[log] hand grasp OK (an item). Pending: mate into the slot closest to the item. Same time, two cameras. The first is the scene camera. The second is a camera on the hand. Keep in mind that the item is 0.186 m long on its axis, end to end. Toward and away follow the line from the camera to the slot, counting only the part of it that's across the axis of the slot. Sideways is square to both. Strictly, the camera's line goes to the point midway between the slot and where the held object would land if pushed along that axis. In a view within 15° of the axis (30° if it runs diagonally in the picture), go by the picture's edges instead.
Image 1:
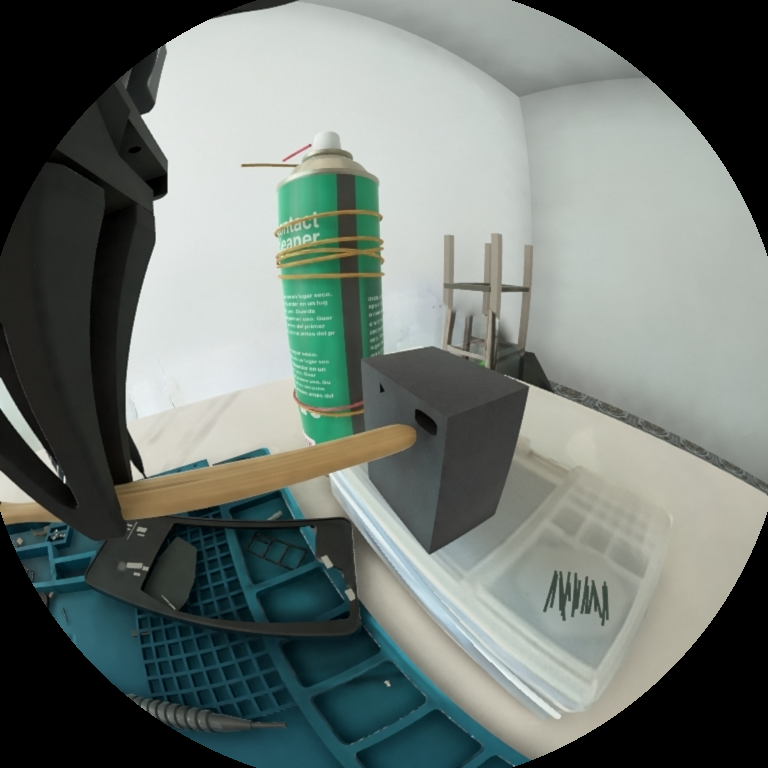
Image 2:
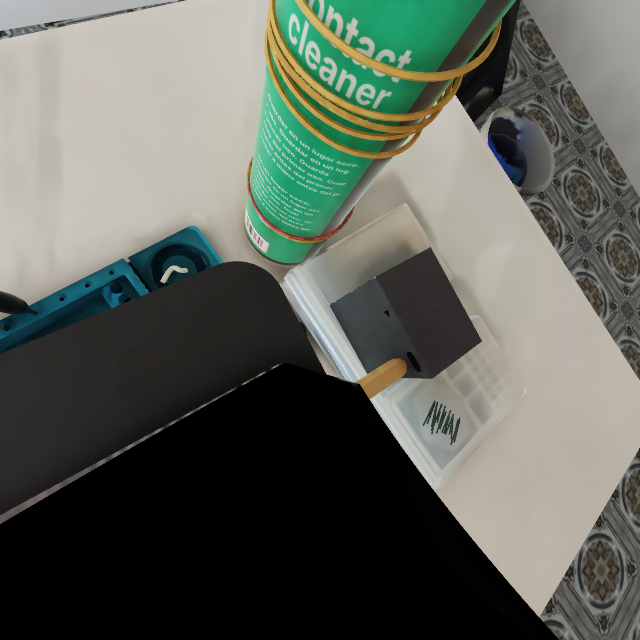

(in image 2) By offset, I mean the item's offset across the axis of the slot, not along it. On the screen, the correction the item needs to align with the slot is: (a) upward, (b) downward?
(b) downward
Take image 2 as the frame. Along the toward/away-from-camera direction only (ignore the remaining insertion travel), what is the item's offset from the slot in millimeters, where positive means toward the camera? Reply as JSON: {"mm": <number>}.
{"mm": -3}
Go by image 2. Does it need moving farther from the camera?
No.
